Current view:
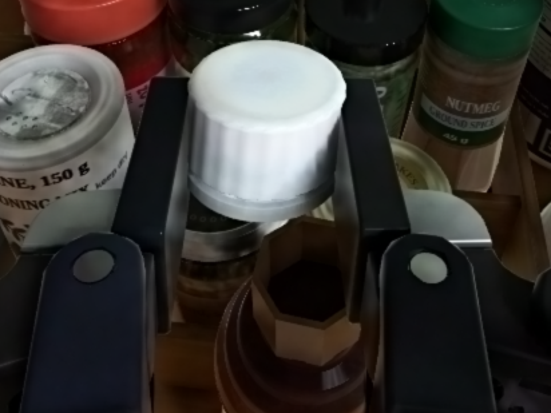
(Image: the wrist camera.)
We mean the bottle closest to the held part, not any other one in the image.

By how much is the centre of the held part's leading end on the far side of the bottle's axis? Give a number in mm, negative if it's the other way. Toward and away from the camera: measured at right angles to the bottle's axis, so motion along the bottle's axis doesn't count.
7.3

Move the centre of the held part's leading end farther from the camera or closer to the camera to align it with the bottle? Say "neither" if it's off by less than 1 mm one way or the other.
Closer

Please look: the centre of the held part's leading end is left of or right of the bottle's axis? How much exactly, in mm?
Left, 9.6 mm

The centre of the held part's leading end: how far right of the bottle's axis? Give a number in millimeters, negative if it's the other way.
-9.6

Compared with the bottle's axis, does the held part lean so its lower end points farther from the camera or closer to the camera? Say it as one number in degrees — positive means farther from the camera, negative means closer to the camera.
-13

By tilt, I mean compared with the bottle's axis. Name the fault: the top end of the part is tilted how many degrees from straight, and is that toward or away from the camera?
13 degrees away from the camera

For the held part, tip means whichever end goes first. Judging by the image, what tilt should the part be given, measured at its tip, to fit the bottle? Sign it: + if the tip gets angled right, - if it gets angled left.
3°

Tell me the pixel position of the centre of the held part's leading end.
x=263, y=162

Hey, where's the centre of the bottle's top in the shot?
x=311, y=267

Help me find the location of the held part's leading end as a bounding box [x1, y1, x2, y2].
[182, 113, 342, 223]

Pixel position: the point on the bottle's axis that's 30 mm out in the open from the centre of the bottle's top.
x=316, y=180

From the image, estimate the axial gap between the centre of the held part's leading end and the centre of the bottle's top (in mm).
25.1 mm

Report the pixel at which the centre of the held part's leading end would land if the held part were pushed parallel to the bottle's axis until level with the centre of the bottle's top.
x=265, y=235

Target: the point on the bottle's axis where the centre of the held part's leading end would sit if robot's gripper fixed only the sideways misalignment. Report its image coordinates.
x=315, y=196

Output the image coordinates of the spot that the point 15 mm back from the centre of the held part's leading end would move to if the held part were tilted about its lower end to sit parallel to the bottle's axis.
x=261, y=110
